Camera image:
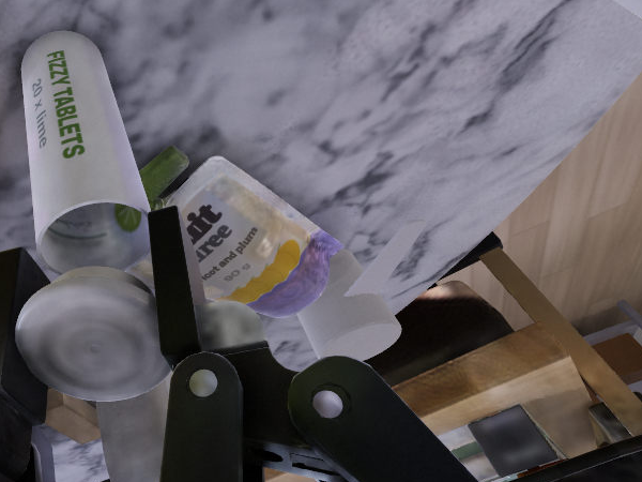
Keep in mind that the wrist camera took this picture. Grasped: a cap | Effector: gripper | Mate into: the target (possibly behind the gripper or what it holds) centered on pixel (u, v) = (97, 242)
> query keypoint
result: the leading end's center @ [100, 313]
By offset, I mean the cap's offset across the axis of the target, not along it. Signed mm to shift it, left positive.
-2.6 mm

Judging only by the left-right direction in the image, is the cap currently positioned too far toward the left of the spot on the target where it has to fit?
Yes

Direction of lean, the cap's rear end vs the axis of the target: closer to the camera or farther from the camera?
closer

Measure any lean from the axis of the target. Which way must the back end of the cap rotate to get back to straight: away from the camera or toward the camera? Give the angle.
Away from the camera, 16°

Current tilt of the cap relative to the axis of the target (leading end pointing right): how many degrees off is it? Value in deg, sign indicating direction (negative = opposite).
+13

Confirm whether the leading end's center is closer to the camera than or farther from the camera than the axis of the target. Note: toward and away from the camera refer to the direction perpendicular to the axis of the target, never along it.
farther

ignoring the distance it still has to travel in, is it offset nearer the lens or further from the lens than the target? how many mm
further from the lens, 5.4 mm

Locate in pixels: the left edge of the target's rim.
[41, 253]

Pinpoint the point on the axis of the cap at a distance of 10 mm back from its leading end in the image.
[95, 345]

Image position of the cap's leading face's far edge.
[105, 355]

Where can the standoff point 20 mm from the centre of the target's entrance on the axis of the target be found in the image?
[111, 311]

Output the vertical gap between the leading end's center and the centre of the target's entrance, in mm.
16.4 mm

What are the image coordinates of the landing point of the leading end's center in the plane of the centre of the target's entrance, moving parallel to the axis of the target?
[90, 258]

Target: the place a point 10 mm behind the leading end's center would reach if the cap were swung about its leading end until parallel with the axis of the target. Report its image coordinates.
[107, 352]
